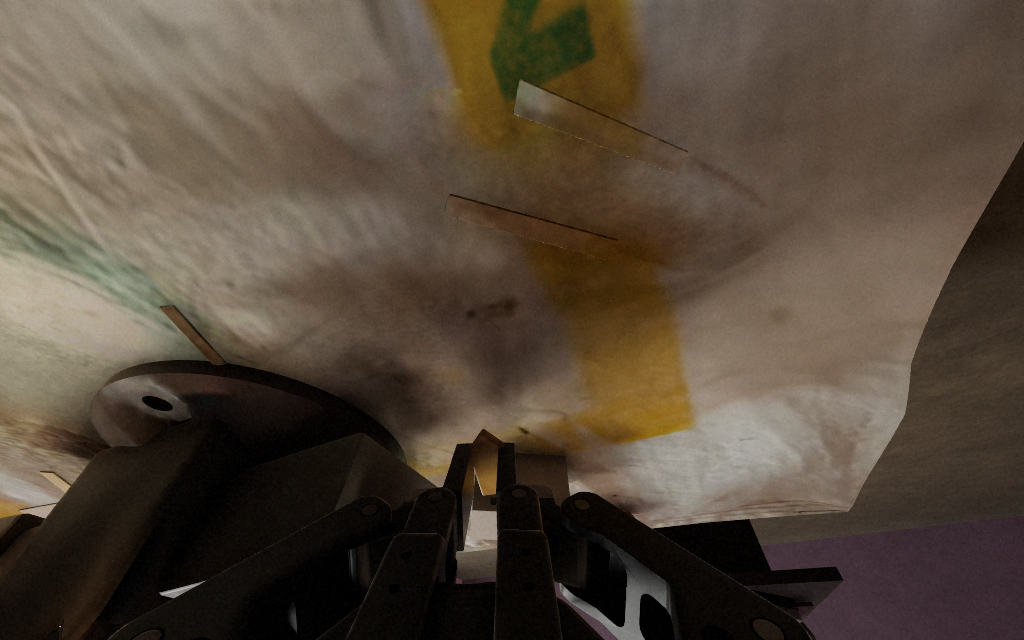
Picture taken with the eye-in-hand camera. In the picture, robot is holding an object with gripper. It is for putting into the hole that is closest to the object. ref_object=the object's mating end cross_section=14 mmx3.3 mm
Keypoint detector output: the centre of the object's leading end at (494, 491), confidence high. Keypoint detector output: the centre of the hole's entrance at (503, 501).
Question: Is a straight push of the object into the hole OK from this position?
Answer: Not yet. Swing the object's tail end 6° to the right and 8° away from the viewer, pivoting on its leading end. Roll it 7° clockwise, as seen from its tail end. Move the object 5.8 mm to the right and 1.2 mm away from the viewer. Then slide it straight in.
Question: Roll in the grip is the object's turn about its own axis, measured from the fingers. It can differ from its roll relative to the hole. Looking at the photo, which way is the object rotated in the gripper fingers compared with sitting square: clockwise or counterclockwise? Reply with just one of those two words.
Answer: counterclockwise
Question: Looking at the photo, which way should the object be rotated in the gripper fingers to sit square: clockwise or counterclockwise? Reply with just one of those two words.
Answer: clockwise
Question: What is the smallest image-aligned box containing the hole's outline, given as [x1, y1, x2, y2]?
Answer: [489, 497, 516, 506]
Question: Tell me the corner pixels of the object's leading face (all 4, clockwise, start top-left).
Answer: (481, 489), (506, 486), (507, 493), (482, 496)
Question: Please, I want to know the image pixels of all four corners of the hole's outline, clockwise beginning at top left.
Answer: (490, 497), (516, 498), (516, 506), (489, 504)
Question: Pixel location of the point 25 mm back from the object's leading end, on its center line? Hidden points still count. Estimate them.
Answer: (491, 475)
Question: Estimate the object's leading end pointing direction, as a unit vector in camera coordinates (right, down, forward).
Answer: [0.02, 0.65, 0.76]
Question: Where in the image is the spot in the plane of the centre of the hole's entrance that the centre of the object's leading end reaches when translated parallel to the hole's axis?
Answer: (492, 501)
